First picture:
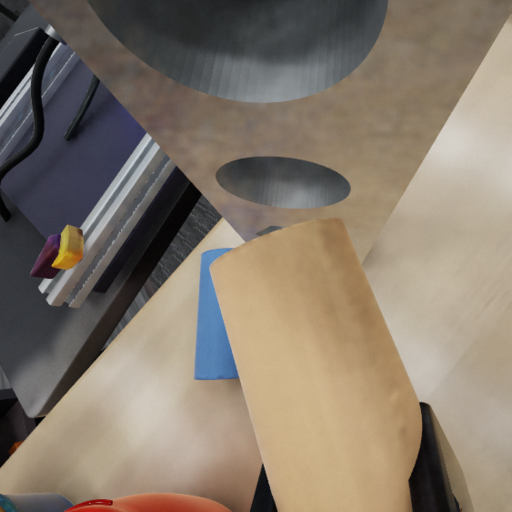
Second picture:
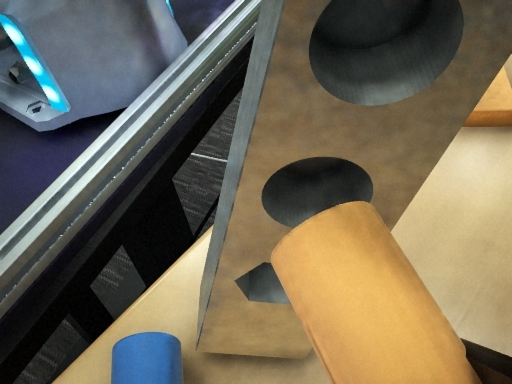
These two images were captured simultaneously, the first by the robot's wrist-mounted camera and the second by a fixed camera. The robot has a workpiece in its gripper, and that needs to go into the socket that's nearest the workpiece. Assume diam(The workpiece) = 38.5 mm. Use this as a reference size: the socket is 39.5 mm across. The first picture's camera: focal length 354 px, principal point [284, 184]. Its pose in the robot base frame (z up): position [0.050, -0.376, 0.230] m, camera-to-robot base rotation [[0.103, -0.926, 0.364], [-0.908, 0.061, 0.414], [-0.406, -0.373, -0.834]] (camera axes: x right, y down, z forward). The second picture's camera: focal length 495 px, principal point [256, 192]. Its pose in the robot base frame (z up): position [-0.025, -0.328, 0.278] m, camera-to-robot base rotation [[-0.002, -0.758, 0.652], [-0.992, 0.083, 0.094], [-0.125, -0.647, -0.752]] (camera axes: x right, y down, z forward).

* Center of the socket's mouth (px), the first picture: [282, 186]
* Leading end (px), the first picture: [277, 245]
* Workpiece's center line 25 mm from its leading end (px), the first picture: [310, 339]
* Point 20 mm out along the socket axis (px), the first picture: [275, 256]
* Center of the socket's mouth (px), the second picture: [316, 196]
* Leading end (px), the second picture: [322, 235]
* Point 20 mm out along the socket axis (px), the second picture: [322, 243]
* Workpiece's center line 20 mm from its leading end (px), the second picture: [352, 289]
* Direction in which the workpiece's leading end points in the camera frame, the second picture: [-0.41, -0.78, 0.47]
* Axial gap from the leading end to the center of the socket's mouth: 17.0 mm
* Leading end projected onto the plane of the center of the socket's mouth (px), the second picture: [317, 196]
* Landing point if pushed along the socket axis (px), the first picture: [283, 186]
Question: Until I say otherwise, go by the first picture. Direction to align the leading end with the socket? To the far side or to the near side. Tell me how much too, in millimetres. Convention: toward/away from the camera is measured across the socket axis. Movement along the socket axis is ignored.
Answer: Far side, 0.2 mm
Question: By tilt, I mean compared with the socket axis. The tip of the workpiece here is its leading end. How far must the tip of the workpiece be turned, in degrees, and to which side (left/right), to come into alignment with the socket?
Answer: 25 degrees, right
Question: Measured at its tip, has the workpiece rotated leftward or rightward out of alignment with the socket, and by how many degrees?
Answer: Leftward, 25°
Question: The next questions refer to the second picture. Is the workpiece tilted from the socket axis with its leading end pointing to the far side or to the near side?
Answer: Near side
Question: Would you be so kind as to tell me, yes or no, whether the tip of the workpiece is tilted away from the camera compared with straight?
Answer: No
